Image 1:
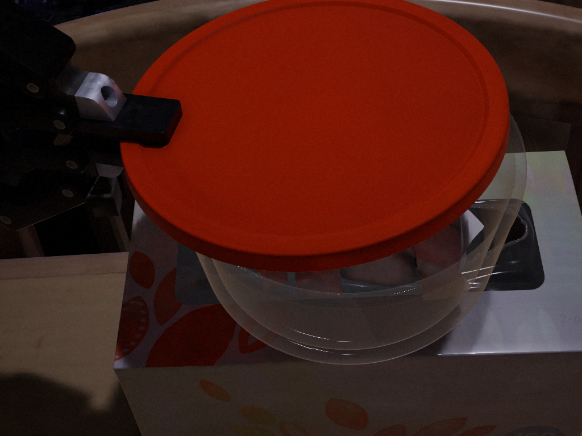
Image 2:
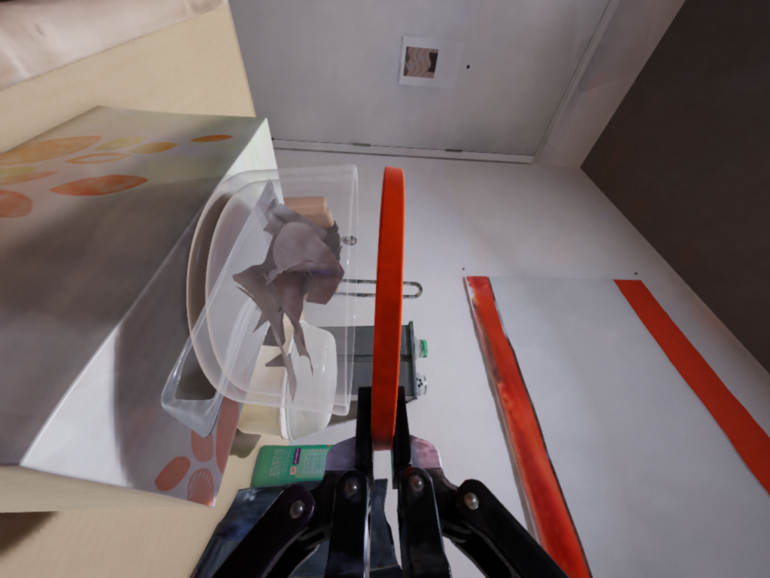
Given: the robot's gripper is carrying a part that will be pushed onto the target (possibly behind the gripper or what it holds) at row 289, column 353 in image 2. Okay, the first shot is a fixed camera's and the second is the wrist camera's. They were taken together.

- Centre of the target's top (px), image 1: [346, 152]
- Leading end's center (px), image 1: [312, 121]
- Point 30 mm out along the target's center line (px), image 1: [345, 101]
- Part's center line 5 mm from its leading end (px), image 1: [311, 112]
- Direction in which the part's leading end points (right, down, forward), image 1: [0.12, 0.66, 0.74]
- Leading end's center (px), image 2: [380, 304]
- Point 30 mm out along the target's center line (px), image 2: [399, 291]
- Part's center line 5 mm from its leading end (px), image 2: [388, 304]
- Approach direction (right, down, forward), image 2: [-1.00, -0.03, -0.08]
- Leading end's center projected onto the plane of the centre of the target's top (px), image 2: [352, 303]
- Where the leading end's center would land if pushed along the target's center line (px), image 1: [313, 149]
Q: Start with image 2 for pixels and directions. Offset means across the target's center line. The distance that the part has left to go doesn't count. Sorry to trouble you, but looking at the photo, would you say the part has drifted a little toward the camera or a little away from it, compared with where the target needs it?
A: toward
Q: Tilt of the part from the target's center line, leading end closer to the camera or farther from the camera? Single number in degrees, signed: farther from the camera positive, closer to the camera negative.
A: 5
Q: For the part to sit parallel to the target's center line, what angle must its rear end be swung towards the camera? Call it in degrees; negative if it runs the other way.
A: -5
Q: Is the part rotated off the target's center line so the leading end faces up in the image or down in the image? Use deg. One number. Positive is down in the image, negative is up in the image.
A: -1
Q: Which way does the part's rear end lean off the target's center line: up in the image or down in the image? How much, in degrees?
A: Down, 1°
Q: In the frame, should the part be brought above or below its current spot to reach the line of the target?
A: Above
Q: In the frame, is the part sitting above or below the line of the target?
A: Below
